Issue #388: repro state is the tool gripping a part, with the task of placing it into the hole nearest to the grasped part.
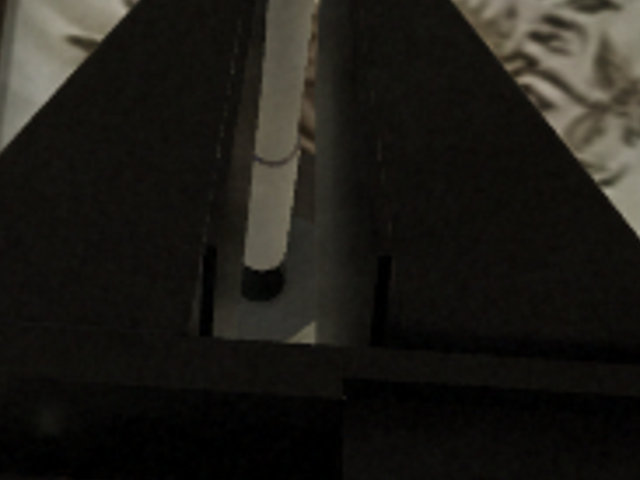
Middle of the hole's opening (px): [258, 274]
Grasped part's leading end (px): [261, 246]
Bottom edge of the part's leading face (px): [261, 270]
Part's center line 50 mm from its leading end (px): [272, 139]
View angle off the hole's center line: 11°
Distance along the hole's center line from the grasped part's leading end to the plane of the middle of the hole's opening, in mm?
Can't tell exactly from nearly end-on: roughly 13 to 49 mm. A look from the side would help.
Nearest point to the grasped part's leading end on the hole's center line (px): [260, 248]
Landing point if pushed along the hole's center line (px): [259, 272]
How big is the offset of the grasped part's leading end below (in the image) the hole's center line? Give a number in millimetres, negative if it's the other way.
-0.4
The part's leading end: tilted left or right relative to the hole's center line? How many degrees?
Left, 1°
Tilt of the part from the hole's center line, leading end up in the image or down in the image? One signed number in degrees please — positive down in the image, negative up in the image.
6
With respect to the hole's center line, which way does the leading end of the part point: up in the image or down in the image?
Down
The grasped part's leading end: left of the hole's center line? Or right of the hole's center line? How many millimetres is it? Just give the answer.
Right, 0.2 mm
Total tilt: 6°
